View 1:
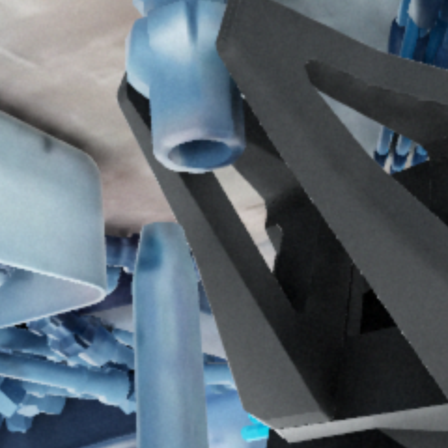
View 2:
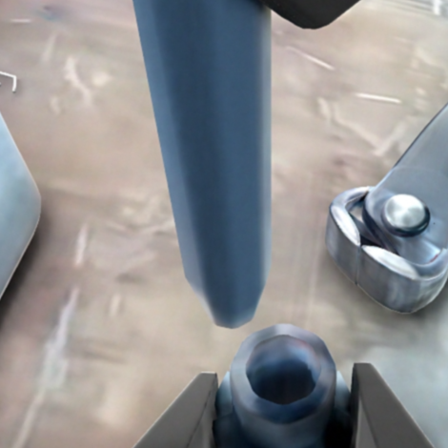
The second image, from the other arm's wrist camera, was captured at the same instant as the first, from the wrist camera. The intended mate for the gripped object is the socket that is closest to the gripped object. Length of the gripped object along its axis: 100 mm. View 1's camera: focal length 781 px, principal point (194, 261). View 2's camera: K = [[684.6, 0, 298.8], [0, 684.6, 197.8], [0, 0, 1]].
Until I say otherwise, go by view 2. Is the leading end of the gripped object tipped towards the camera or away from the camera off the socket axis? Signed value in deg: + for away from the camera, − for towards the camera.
-1

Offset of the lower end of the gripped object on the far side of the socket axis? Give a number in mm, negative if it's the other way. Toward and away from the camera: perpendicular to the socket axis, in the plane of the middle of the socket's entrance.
3.7
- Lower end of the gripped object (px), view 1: (161, 229)
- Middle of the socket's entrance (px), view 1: (200, 154)
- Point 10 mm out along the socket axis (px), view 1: (204, 210)
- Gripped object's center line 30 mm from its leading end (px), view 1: (171, 415)
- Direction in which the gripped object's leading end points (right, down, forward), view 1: [-0.06, -0.94, 0.32]
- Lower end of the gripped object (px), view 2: (231, 305)
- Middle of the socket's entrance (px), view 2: (283, 368)
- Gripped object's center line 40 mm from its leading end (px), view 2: (207, 59)
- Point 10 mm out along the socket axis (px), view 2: (283, 334)
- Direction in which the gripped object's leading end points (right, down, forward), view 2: [-0.02, 0.64, 0.77]
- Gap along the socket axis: 11.7 mm
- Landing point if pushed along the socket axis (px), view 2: (236, 347)
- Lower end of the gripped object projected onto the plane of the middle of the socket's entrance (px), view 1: (157, 163)

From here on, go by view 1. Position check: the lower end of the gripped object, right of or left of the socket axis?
Left
